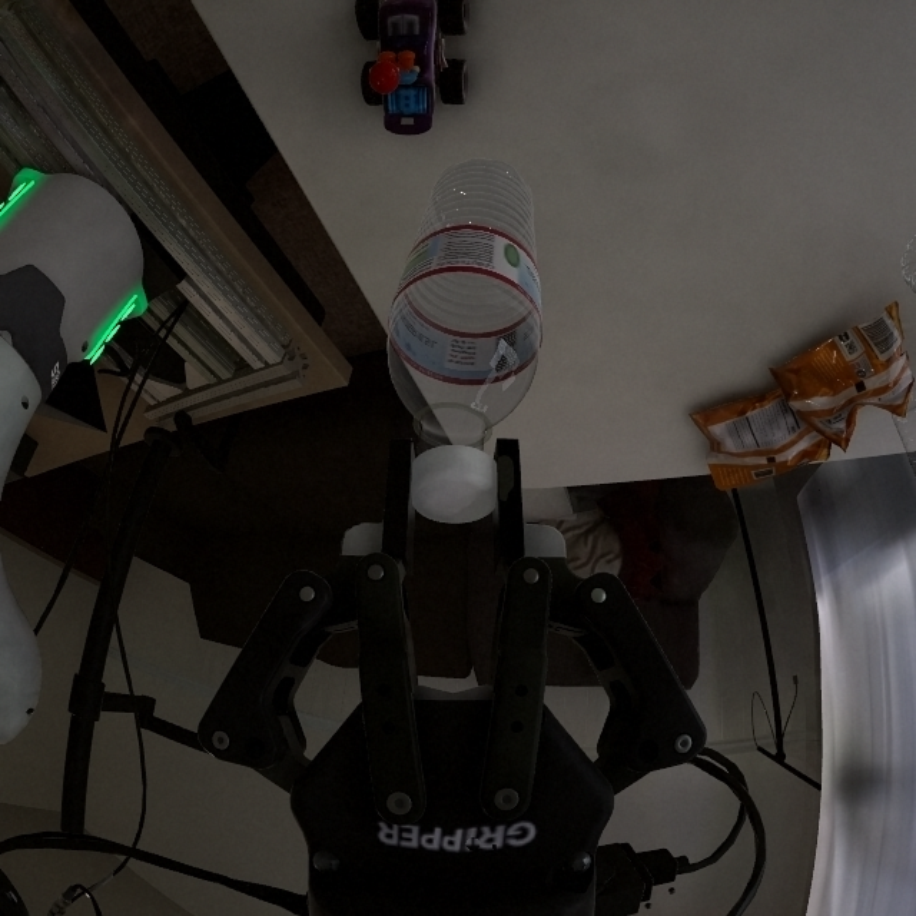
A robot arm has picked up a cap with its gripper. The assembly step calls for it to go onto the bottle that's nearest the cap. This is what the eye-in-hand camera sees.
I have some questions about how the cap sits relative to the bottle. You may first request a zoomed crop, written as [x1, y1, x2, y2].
[400, 400, 570, 570]
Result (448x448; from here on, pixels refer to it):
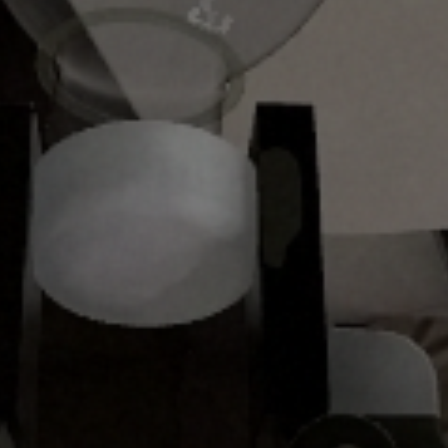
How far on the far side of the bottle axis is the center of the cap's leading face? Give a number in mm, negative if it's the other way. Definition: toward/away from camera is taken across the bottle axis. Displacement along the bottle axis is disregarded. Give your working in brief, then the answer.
Leading end at (145, 191), bottle at (131, 141)
Gap along the axis ≈ 8.8 mm
Pushed straight on, it lands at (152, 131)
Its miss has a component of 12.8 px nearer to the camera
Scale that way ≈ 4.22 px/mm
Offset = 12.8 / 4.22 = 3.0 mm
Final answer: -3.0
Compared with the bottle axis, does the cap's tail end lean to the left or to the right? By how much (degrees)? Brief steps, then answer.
Leading end at (145, 191)
10 mm back along its center line: (144, 260)
If it were straight, that would be at (136, 265)
The difference has a component of 6.7 px to the right
At about 8.54 px/mm, that's 6.7 / 8.54 = 0.8 mm
Its tail end leans asin(0.8 / 10) = 5° that way, so its leading end points to the left
Final answer: 5 deg right
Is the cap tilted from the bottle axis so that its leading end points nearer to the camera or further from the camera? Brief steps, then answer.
Leading end at (145, 191)
10 mm back along its center line: (144, 260)
If it were straight, that would be at (136, 265)
The difference has a component of 4.4 px nearer to the camera
At about 3.77 px/mm, that's 4.4 / 3.77 = 1.2 mm
Its tail end leans asin(1.2 / 10) = 7° that way, so its leading end points further from the camera
Final answer: Further
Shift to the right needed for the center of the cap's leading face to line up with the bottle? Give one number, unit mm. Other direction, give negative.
-2.5
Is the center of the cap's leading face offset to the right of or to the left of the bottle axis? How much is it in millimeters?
2.5 mm right
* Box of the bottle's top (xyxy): [44, 92, 219, 185]
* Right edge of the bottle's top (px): (219, 152)
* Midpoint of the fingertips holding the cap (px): (146, 149)
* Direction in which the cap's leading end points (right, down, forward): [0.01, -0.79, 0.61]
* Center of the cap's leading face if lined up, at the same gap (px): (124, 201)
